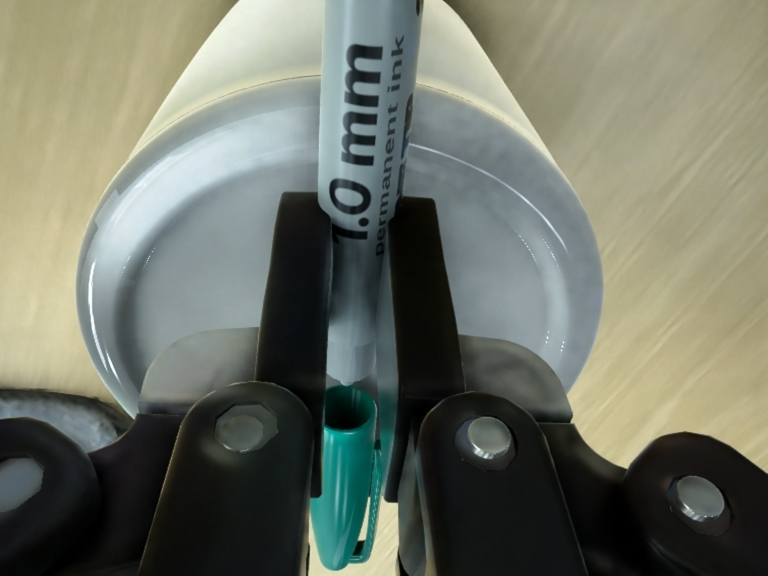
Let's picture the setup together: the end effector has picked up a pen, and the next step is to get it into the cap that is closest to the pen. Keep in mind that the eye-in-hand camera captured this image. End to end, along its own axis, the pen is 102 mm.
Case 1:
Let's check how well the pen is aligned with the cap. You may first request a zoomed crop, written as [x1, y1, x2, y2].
[190, 210, 470, 490]
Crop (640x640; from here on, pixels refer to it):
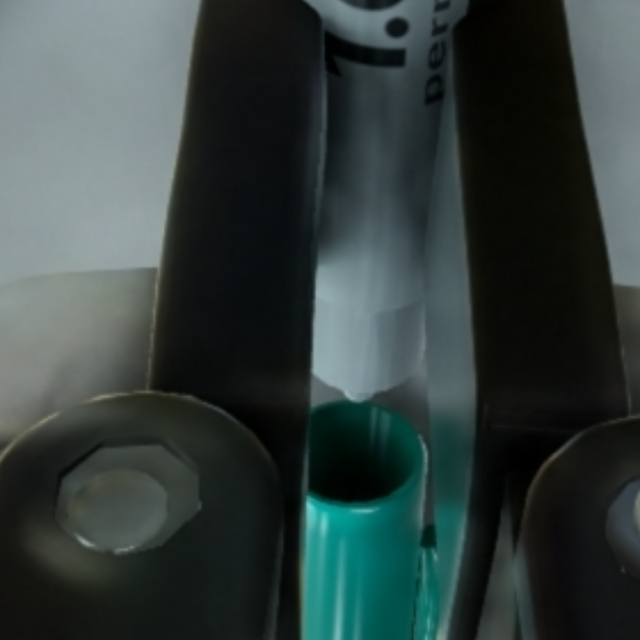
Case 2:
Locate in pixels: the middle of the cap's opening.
(351, 452)
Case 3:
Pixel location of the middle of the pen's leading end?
(358, 394)
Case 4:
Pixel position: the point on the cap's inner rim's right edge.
(418, 455)
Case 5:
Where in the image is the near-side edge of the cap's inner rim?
(348, 503)
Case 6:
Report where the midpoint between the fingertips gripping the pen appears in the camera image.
(379, 86)
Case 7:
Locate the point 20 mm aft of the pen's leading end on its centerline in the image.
(370, 224)
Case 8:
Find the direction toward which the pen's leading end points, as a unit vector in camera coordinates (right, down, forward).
[-0.08, 0.69, 0.72]
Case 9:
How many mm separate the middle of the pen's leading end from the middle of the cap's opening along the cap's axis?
7 mm
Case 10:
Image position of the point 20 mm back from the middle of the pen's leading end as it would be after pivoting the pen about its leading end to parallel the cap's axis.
(370, 194)
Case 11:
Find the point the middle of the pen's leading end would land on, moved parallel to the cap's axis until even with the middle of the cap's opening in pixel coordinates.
(355, 454)
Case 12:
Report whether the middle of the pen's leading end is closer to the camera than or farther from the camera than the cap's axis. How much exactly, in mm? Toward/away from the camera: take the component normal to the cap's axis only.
0 mm
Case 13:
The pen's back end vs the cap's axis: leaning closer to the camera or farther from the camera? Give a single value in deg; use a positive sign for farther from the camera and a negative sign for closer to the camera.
-9
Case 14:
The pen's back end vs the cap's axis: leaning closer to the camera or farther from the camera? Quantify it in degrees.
9° closer
